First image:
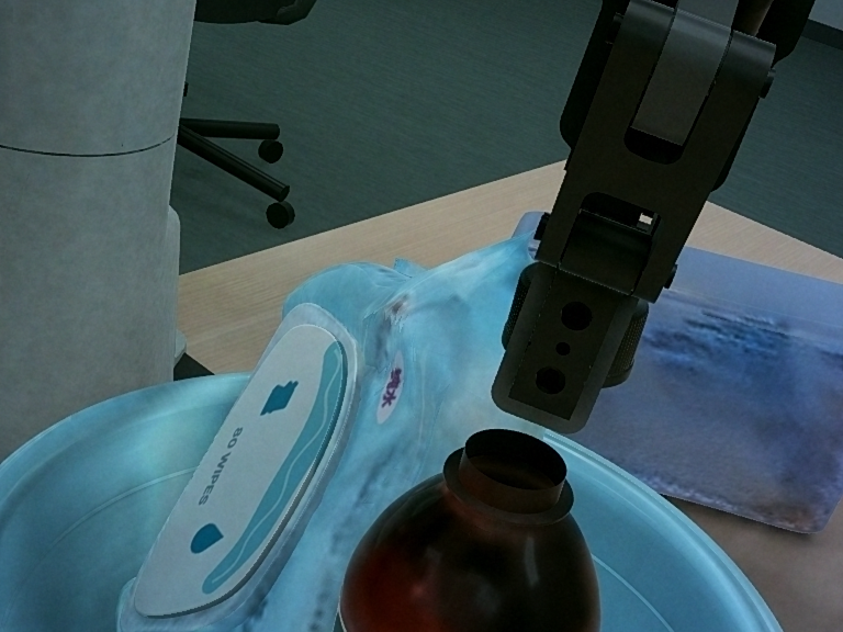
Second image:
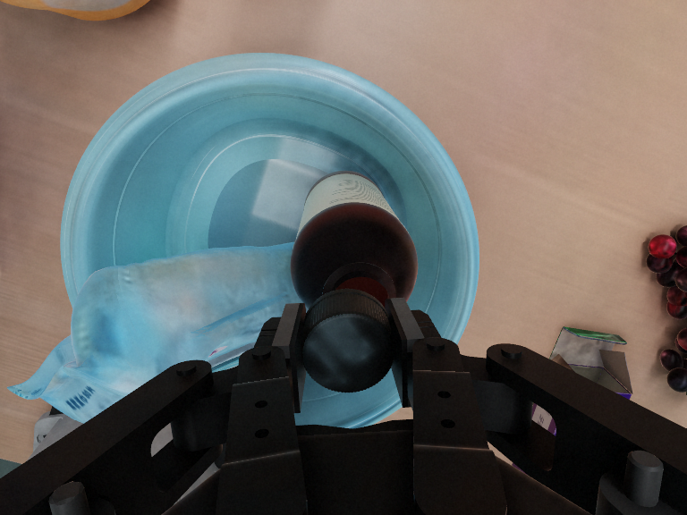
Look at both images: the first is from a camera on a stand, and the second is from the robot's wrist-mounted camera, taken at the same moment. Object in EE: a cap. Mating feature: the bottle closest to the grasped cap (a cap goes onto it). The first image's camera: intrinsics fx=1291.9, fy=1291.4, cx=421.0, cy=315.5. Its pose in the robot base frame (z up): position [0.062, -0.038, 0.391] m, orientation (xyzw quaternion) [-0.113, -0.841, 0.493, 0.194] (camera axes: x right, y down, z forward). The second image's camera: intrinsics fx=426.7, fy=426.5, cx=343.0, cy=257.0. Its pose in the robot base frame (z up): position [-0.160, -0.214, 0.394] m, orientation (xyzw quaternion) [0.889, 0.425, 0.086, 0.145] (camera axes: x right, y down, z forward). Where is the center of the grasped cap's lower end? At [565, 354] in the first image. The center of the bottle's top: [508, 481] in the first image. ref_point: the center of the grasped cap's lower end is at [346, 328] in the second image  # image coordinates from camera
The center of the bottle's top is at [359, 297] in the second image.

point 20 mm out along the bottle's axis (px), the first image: [530, 411]
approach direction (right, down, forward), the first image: [-0.22, 0.87, 0.44]
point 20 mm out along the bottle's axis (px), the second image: [362, 319]
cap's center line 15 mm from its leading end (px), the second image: [348, 351]
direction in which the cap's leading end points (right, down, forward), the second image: [-0.02, -0.34, 0.94]
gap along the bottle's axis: 33.7 mm
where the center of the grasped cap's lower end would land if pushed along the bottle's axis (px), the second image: [343, 289]
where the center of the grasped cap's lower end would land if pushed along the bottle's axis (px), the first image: [529, 473]
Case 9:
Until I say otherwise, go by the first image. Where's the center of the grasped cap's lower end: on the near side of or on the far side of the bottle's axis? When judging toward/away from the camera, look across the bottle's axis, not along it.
far side
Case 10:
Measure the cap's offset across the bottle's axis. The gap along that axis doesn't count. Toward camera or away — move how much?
6.5 mm toward the camera.
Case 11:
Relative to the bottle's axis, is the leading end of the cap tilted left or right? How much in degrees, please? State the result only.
0 deg
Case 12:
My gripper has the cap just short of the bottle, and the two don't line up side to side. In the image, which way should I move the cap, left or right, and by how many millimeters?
Left, 4.0 mm
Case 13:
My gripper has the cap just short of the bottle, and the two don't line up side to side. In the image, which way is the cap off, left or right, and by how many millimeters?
Right, 4.0 mm
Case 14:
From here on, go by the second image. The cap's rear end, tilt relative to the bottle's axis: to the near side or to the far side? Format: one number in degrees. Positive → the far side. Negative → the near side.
0
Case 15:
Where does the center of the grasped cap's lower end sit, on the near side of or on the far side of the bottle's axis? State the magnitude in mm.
near side, 4.5 mm
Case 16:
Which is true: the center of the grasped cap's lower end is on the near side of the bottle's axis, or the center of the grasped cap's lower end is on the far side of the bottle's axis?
near side
